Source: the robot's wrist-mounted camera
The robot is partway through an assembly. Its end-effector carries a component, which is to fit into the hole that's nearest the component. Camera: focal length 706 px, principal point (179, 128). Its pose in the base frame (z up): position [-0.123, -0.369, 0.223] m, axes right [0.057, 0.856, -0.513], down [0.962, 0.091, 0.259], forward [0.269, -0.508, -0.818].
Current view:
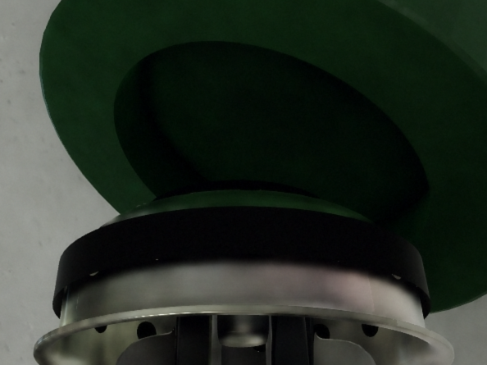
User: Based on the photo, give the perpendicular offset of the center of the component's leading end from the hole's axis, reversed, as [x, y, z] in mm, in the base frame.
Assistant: [0.0, 0.0, 0.0]
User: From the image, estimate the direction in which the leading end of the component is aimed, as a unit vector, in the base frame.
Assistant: [-0.70, -0.31, -0.64]
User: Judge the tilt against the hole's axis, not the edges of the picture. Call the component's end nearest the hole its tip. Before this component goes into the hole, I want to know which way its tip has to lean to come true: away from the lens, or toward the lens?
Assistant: Away from the lens
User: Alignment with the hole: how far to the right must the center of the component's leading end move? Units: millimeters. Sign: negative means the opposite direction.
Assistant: 0.0
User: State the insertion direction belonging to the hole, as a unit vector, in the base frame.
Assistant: [-0.49, -0.01, -0.87]
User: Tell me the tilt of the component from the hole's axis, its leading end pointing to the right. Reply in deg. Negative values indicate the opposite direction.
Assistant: -24
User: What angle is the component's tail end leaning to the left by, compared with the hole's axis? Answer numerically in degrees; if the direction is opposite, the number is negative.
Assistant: -24
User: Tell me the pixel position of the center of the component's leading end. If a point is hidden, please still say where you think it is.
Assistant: (236, 220)
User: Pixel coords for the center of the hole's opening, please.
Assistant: (259, 170)
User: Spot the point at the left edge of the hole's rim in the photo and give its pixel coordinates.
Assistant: (114, 102)
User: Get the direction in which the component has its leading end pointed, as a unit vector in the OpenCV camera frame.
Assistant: [0.02, -0.87, 0.50]
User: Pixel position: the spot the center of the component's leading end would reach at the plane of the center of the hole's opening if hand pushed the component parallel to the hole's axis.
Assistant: (259, 171)
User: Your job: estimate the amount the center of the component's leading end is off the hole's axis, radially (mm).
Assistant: 0.0 mm
